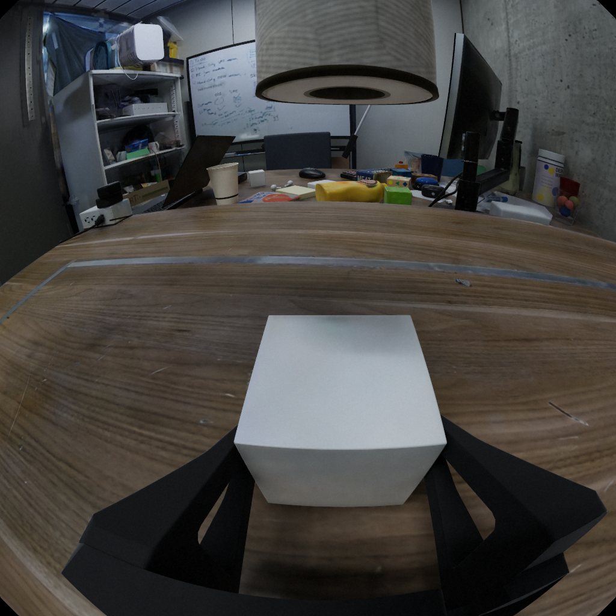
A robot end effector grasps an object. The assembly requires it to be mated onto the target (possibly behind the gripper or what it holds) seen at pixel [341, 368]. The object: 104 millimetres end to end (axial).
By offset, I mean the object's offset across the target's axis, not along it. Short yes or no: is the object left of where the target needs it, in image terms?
No
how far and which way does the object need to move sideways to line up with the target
1.5 mm left
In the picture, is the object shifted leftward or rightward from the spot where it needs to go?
It's shifted rightward.
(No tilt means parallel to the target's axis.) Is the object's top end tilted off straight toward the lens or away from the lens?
Away from the lens, 3 degrees.
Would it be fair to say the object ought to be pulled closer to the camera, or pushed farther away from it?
pulled
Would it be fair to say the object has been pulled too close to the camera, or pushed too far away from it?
pushed
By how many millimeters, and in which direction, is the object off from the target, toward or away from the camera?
11.2 mm away from the camera
